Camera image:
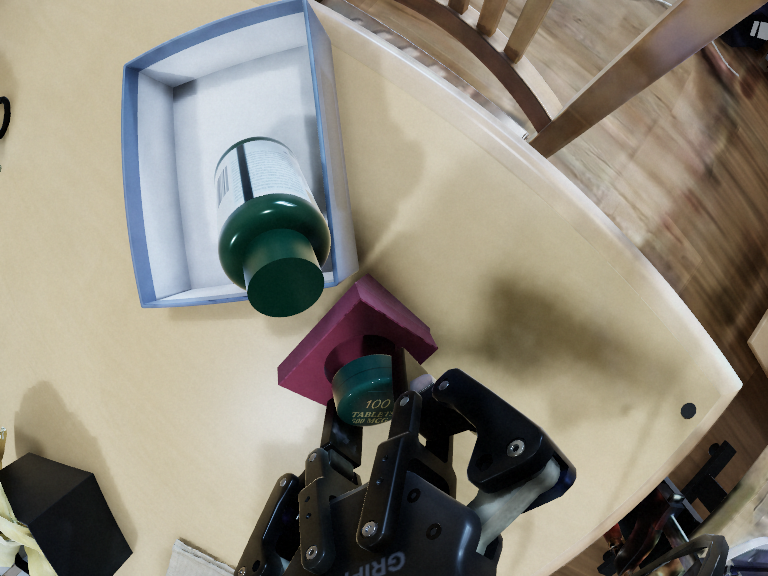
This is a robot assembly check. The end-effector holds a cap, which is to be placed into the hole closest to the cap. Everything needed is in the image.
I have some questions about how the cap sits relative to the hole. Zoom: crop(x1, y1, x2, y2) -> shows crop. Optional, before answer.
crop(290, 290, 440, 440)
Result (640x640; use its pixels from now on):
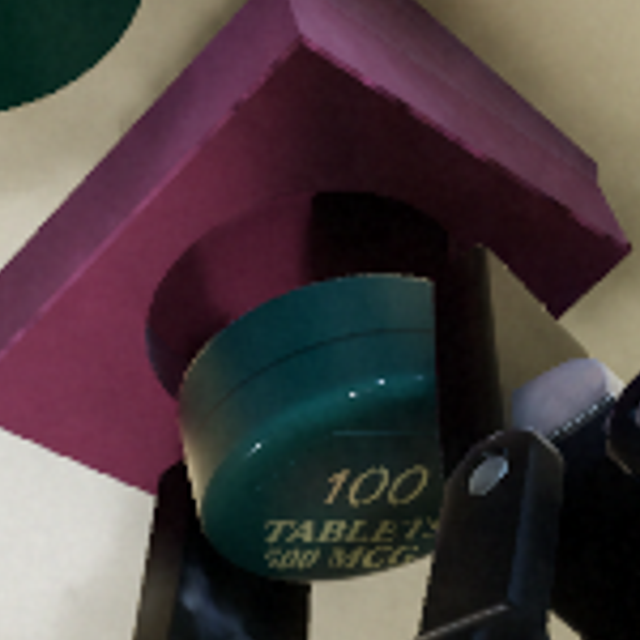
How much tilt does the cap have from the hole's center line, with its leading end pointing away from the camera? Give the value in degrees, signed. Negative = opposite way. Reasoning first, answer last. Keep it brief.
If it were straight, the cap would be seen about 47° from end-on
It's seen about 54° from end-on
Its tail end leans 54 - 47 = 7° away from the camera, so its leading end points towards the camera
=> -7
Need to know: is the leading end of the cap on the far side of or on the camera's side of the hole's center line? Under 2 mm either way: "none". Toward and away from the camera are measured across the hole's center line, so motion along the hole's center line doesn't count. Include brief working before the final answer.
Leading end at (334,379), hole at (311,321)
Gap along the axis ≈ 11.2 mm
Pushed straight in, it lands at (315,318)
Its miss has a component of 1.4 px towards the camera
Scale that way ≈ 5.61 px/mm
Offset = 1.4 / 5.61 = 0.2 mm
=> none
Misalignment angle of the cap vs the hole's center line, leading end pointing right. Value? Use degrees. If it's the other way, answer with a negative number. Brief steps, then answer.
Leading end at (334,379)
10 mm back along its center line: (355,444)
If it were straight, that would be at (352,438)
The difference has a component of 1.3 px right
At about 8.49 px/mm, that's 1.3 / 8.49 = 0.2 mm
Its tail end leans asin(0.2 / 10) = 1° that way, so its leading end points left
=> -1
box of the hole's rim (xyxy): [146, 190, 471, 436]
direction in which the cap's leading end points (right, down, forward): [-0.28, -0.62, 0.74]
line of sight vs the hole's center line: 44°
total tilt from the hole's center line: 8°
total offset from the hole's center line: 0.8 mm
